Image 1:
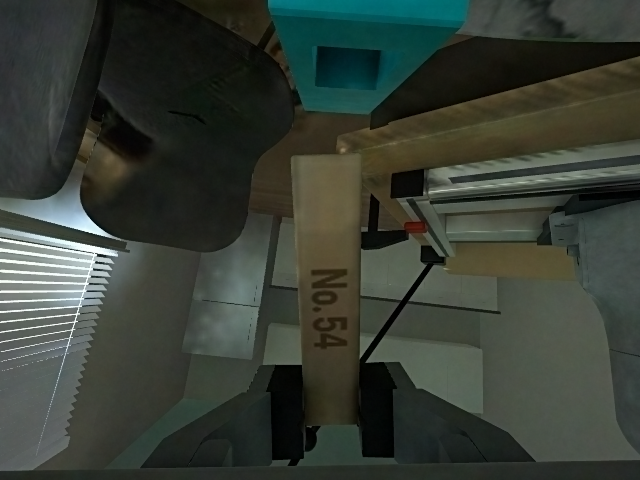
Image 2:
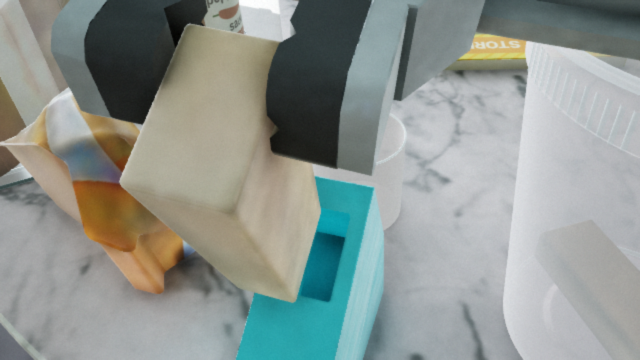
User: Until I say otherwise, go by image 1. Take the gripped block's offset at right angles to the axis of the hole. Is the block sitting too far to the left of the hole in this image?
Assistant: Yes
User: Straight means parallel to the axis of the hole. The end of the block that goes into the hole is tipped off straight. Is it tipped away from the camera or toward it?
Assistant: away
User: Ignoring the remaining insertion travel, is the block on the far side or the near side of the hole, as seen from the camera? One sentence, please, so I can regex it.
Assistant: It is on the far side.
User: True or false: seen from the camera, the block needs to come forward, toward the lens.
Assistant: True
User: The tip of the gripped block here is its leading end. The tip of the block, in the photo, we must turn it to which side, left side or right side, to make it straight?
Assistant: right
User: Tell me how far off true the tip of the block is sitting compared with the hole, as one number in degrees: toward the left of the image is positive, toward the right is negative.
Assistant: 5°
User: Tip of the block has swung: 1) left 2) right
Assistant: 1
